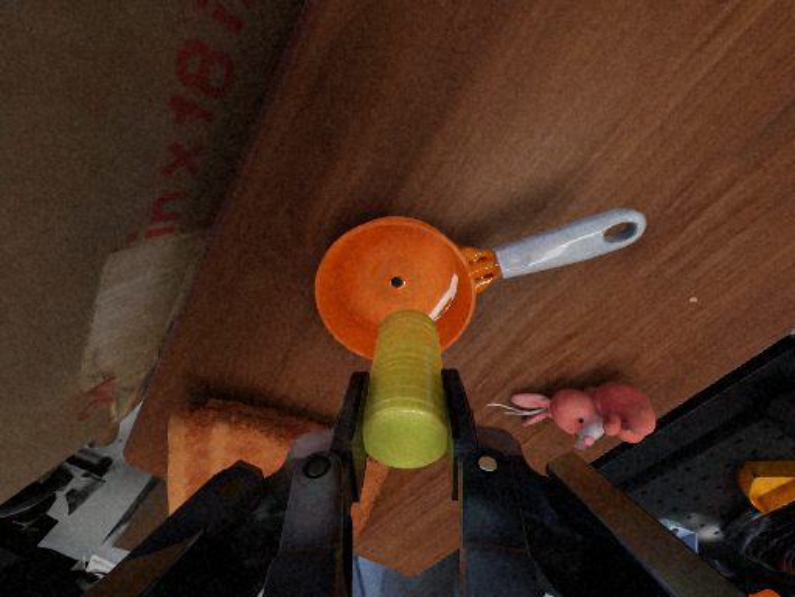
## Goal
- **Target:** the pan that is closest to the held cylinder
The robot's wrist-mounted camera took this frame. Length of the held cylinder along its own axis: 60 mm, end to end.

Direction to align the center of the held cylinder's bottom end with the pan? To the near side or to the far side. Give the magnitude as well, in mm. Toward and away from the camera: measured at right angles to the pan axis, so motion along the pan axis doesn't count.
near side, 3 mm
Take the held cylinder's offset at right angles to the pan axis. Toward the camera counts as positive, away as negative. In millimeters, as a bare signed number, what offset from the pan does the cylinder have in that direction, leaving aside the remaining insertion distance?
-3
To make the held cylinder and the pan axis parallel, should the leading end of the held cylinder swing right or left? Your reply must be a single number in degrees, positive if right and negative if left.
0
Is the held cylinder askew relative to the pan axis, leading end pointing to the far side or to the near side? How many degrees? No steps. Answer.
near side, 1°
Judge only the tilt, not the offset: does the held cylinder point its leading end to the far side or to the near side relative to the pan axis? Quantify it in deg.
near side, 1°
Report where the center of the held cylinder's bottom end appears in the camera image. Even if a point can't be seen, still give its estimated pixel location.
(408, 334)
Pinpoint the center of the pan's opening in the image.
(394, 300)
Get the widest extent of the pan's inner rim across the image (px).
152 px
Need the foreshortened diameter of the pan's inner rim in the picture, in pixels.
134 px
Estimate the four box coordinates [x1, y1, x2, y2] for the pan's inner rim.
[318, 225, 471, 360]
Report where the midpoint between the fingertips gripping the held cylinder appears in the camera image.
(405, 394)
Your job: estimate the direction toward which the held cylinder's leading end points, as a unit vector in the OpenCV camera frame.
[0.05, -0.47, 0.88]
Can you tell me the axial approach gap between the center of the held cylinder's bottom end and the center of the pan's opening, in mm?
28 mm
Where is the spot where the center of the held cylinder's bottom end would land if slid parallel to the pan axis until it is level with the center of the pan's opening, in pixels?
(409, 306)
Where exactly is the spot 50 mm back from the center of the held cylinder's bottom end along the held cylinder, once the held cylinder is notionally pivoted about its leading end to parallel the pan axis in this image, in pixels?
(405, 415)
